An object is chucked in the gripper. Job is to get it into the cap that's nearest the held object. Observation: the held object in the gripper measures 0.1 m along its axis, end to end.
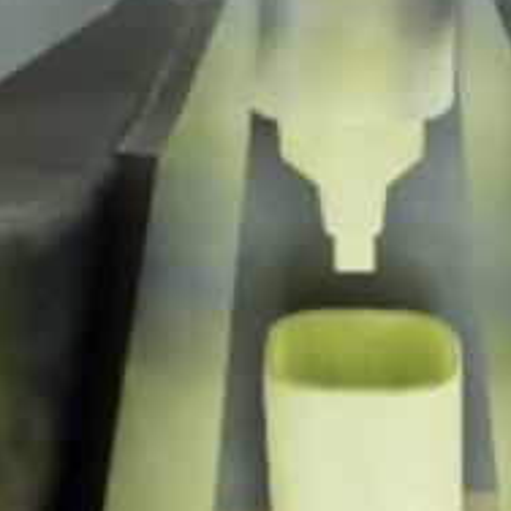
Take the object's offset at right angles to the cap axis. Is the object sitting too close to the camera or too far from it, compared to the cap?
Too close
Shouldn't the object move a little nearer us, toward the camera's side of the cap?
No
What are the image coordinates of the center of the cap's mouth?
(361, 349)
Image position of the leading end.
(354, 268)
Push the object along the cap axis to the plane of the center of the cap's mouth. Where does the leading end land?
(357, 358)
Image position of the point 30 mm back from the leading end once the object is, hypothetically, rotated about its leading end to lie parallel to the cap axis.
(346, 31)
